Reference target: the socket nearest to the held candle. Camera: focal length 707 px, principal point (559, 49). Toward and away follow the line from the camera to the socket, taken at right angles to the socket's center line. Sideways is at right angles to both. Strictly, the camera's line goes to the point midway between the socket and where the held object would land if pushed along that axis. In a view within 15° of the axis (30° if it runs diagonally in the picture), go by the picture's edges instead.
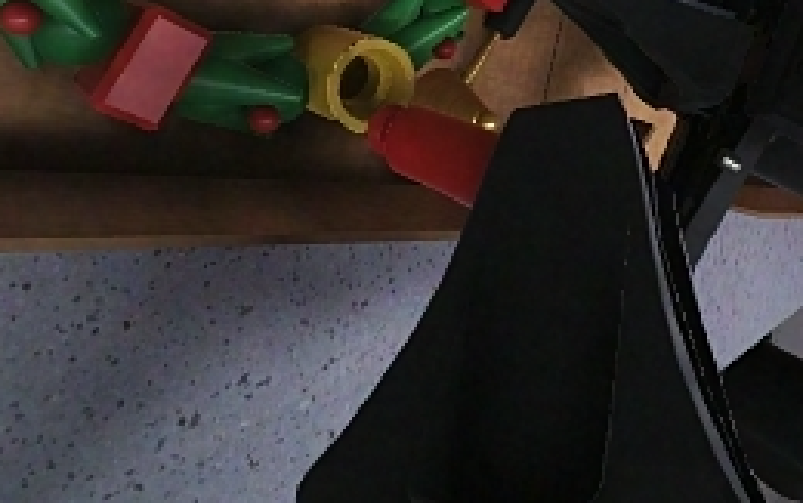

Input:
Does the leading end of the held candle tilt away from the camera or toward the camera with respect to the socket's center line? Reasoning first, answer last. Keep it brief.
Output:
Leading end at (385, 127)
30 mm back along its center line: (475, 165)
If it were straight, that would be at (459, 160)
The difference has a component of 17.0 px away from the camera
At about 3.72 px/mm, that's 17.0 / 3.72 = 4.6 mm
Its back end leans asin(4.6 / 30) = 9° that way, so its leading end points toward the camera
Answer: Toward
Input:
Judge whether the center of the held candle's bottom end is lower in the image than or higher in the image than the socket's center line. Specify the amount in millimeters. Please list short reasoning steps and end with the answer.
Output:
Leading end at (385, 127), socket at (373, 85)
Gap along the axis ≈ 12.6 mm
Pushed straight in, it lands at (359, 115)
Its miss has a component of 33.5 px down in the image
Scale that way ≈ 4.09 px/mm
Offset = 33.5 / 4.09 = 8.2 mm
Answer: Lower, 8.2 mm
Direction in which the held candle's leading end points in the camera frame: [-0.77, -0.20, 0.60]
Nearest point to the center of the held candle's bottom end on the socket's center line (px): (400, 95)
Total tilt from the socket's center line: 9°
